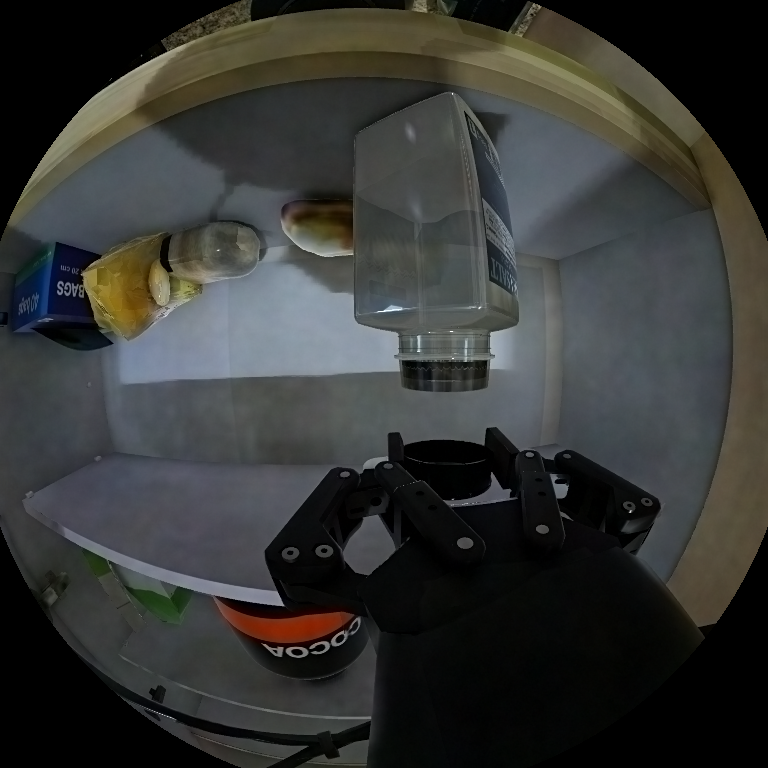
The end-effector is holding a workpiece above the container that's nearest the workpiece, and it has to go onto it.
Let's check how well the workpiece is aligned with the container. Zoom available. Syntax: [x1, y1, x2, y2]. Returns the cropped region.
[340, 340, 520, 520]
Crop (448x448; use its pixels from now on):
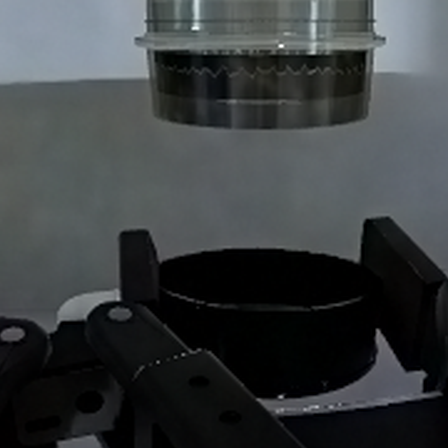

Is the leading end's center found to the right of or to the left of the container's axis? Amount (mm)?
2.0 mm right

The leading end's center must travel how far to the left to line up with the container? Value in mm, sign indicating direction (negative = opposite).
2.0

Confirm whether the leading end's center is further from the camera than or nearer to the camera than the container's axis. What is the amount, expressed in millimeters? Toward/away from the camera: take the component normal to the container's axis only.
Can't tell exactly from this view: somewhere between 17.0 mm nearer and 0.0 mm. I'd look again from closer, or from another side.

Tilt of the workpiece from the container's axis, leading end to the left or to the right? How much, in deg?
0 degrees

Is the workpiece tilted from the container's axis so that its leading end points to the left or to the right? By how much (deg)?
0 degrees

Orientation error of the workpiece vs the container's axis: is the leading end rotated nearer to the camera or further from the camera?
Further

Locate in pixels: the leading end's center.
(265, 274)

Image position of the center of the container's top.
(260, 112)

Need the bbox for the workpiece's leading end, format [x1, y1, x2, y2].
[146, 247, 384, 312]

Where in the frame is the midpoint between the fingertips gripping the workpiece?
(256, 257)

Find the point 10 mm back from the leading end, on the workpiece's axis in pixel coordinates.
(263, 315)

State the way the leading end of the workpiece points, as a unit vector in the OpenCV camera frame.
[0.00, -1.00, -0.04]

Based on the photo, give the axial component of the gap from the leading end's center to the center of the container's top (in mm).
36.7

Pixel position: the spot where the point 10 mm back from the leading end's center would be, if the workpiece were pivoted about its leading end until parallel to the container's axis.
(263, 314)

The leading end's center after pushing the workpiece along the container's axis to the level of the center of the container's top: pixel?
(269, 115)

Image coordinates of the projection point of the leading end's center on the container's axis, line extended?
(257, 267)
